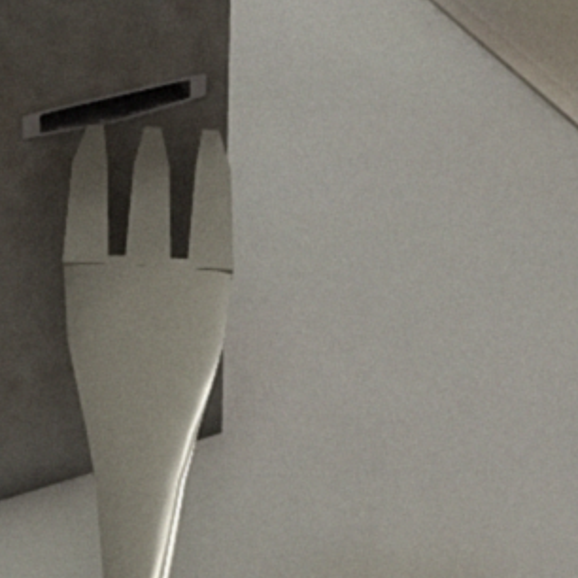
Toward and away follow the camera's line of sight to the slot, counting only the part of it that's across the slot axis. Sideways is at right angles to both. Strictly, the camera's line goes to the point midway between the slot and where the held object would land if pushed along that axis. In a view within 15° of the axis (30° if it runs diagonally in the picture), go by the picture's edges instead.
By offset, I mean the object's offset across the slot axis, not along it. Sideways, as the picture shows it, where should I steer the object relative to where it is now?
Further left
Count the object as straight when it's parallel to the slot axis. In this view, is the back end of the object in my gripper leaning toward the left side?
Yes
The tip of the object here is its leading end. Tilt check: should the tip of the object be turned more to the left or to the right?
left
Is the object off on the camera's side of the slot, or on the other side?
the other side
